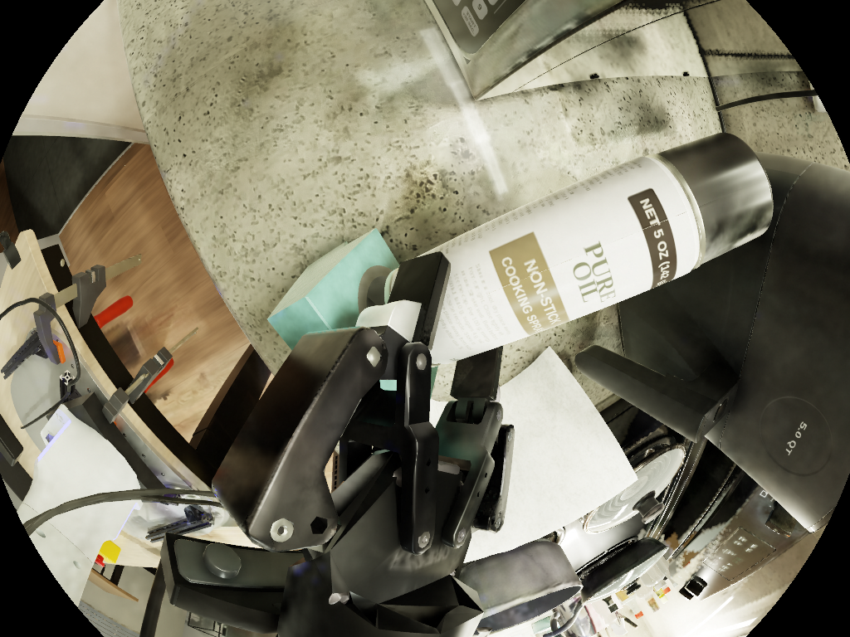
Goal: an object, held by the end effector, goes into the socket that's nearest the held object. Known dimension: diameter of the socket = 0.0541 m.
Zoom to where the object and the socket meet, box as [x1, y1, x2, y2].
[230, 60, 760, 590]
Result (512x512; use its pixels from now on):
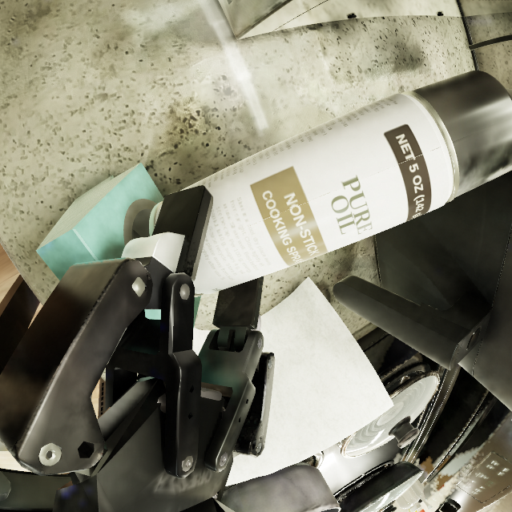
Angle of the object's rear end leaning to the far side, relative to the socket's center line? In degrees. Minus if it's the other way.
-2
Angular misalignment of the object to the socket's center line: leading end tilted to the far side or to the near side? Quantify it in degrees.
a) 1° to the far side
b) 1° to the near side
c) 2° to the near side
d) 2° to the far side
d
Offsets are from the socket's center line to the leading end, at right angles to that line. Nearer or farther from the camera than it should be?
nearer
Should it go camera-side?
No.
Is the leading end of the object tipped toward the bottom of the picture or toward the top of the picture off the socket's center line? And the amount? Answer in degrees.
1° down
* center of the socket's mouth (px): [163, 254]
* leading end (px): [180, 248]
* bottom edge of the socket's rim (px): [181, 300]
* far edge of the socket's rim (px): [183, 247]
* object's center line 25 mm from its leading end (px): [224, 230]
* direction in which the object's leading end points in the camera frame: [-0.83, 0.34, 0.44]
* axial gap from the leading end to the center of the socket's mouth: 14.2 mm
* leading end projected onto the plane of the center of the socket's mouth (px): [157, 257]
